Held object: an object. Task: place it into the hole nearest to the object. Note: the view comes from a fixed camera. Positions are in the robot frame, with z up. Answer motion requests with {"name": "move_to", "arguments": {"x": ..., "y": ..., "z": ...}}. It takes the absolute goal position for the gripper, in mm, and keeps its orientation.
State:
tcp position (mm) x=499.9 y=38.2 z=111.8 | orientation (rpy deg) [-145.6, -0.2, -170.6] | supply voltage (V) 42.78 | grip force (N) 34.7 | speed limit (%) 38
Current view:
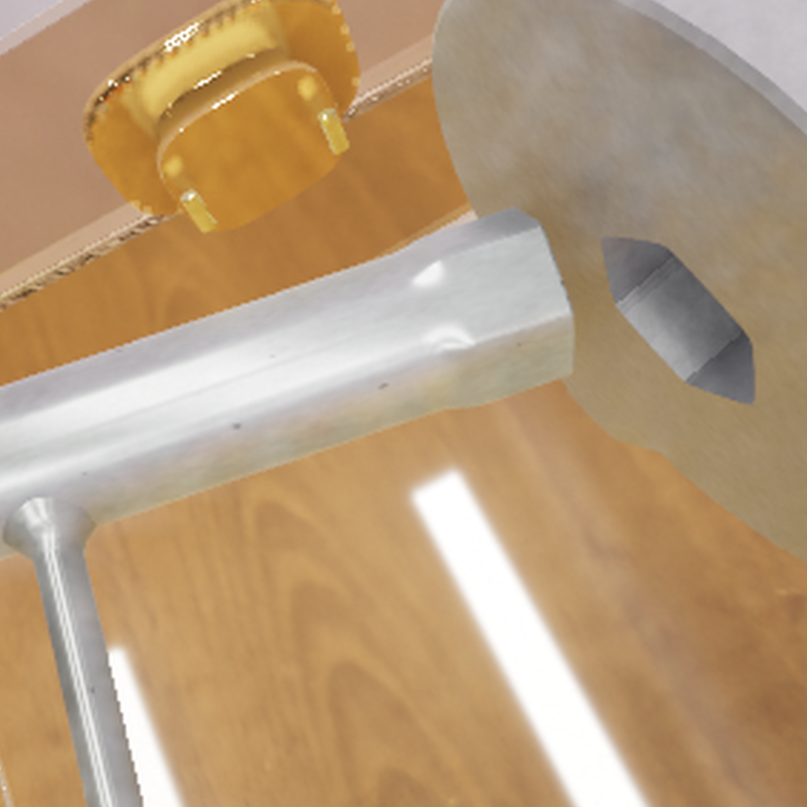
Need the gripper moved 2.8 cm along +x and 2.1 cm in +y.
{"name": "move_to", "arguments": {"x": 527.9, "y": 59.2, "z": 111.8}}
